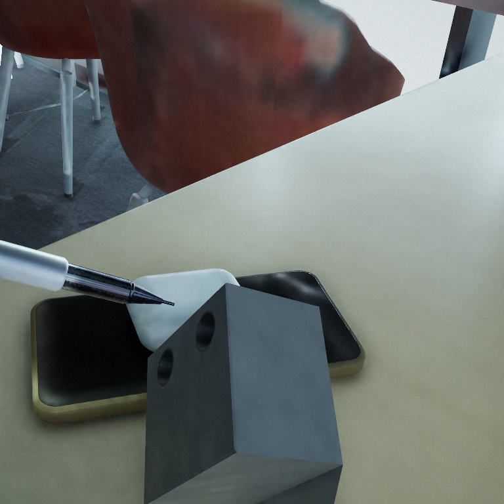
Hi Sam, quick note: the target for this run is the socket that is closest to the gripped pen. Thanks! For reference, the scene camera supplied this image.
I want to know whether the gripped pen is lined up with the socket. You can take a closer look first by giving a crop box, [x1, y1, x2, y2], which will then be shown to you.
[60, 240, 260, 440]
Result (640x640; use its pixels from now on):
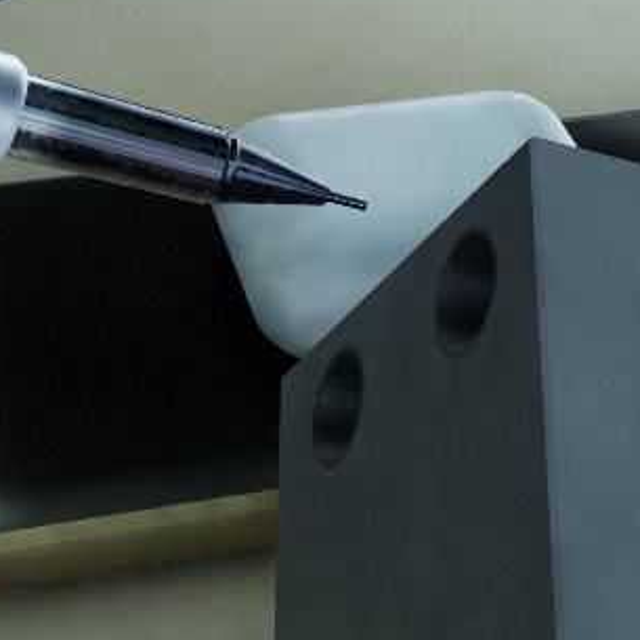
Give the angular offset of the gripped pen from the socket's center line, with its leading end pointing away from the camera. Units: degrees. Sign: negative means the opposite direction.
1
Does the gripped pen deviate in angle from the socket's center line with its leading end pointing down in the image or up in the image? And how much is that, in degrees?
down, 1 deg
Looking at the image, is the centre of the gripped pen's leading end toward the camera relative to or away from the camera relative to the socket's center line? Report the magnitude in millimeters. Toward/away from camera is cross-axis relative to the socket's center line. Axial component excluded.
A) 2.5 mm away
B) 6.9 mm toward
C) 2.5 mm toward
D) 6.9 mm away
D
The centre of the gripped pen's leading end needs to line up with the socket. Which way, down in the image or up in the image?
down
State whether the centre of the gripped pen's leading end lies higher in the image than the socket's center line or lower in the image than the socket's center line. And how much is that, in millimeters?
higher, 5.7 mm
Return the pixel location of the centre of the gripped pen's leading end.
(365, 205)
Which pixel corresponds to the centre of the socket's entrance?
(465, 291)
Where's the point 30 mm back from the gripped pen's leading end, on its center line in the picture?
(58, 126)
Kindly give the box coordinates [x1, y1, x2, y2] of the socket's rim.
[437, 231, 494, 351]
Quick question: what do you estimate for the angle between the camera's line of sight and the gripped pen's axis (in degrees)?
67 deg
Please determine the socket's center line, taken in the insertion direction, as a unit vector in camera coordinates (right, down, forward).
[0.85, 0.25, 0.47]
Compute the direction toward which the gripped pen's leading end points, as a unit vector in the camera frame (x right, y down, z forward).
[0.83, 0.27, 0.48]
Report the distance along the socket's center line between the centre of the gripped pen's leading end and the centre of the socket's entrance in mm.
8.9 mm
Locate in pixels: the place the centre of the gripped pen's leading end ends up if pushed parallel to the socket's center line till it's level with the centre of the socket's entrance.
(448, 224)
